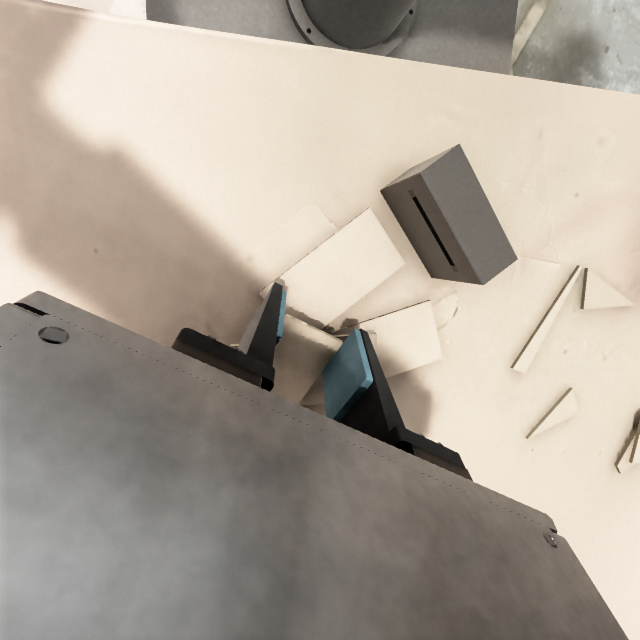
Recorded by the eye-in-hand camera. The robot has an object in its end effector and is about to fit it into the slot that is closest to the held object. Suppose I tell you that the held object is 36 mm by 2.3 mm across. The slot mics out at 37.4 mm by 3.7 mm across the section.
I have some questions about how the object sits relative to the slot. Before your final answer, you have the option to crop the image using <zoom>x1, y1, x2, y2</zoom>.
<zoom>180, 180, 510, 510</zoom>
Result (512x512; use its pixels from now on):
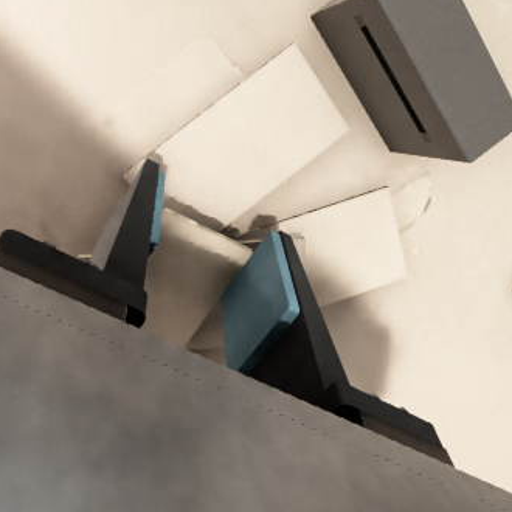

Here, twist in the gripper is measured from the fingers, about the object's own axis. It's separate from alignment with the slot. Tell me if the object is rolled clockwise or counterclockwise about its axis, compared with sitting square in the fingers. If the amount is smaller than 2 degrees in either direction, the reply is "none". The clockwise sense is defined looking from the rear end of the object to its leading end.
Clockwise

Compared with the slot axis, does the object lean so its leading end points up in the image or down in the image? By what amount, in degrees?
Up, 18 degrees

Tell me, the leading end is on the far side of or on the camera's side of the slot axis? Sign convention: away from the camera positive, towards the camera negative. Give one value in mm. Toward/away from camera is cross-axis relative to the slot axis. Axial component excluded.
3.9

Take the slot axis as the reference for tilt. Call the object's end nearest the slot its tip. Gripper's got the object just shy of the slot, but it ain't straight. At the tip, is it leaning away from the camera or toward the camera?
Toward

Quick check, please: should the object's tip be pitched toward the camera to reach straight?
No

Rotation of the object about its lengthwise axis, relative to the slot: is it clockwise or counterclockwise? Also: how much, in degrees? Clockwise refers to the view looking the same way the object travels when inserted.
Clockwise, 12 degrees

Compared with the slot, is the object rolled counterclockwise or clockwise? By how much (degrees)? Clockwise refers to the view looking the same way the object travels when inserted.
Clockwise, 12 degrees

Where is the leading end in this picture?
(204, 227)

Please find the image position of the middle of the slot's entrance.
(393, 81)

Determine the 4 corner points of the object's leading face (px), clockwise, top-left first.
(151, 200), (251, 248), (253, 252), (152, 204)

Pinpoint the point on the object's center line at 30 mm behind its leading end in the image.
(153, 301)

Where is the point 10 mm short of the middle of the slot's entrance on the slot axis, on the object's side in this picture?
(367, 100)

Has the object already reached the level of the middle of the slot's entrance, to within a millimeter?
No

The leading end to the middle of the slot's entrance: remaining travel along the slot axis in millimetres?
71.3 mm

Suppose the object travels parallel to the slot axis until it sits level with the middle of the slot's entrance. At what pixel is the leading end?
(391, 87)
